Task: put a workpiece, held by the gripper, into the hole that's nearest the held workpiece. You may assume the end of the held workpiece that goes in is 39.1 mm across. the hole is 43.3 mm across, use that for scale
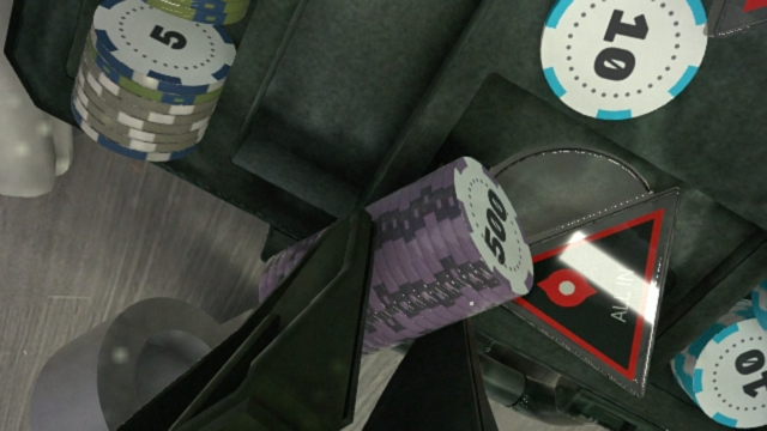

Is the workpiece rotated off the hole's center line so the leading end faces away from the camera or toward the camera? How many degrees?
Away, 2.5 degrees
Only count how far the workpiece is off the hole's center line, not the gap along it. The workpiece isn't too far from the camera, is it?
No, it isn't.
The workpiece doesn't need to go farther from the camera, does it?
Yes, it does.
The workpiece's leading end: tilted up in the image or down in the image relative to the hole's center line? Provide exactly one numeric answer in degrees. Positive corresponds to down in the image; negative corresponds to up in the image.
-1.4
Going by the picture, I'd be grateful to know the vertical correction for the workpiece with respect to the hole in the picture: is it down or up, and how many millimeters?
Down, 5.0 mm
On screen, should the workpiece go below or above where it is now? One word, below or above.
below
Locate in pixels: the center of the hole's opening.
(185, 387)
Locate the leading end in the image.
(305, 311)
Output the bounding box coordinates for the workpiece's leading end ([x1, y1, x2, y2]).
[258, 252, 346, 374]
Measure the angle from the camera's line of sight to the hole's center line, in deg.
44.9 degrees
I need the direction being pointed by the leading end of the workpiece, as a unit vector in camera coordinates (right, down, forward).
[-0.79, 0.41, 0.46]
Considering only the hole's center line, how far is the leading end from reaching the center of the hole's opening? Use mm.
64.6 mm
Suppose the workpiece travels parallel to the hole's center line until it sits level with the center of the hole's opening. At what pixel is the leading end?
(164, 382)
